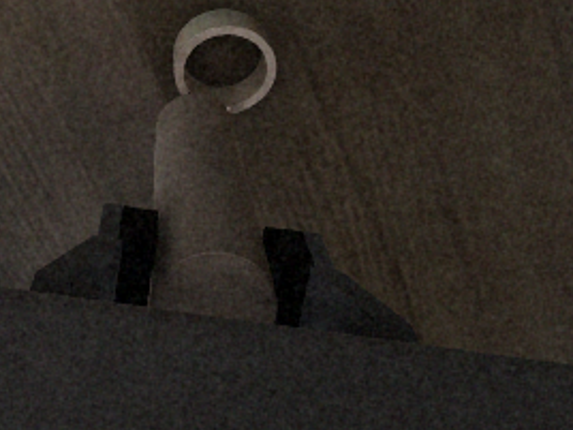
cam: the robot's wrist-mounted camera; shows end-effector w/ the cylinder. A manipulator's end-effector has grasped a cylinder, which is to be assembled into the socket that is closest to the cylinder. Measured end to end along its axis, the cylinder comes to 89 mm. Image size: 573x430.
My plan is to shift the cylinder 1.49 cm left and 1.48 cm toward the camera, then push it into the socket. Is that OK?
No. That move goes the wrong way. Swing the cylinder's tail end 11 degrees away from the camera, pivoting on its leading end. Shift the cylinder 1.49 cm right and 1.48 cm toward the camera. Then guide it straight in.
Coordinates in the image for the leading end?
(194, 128)
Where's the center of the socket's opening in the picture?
(225, 71)
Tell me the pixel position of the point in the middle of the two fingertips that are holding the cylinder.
(206, 238)
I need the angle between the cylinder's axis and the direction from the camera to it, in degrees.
27 degrees
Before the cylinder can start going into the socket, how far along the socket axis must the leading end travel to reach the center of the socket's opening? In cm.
1.29 cm
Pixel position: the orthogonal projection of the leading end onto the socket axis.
(229, 90)
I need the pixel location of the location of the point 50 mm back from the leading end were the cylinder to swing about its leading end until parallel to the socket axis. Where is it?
(204, 234)
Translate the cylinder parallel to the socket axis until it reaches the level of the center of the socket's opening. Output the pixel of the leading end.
(192, 107)
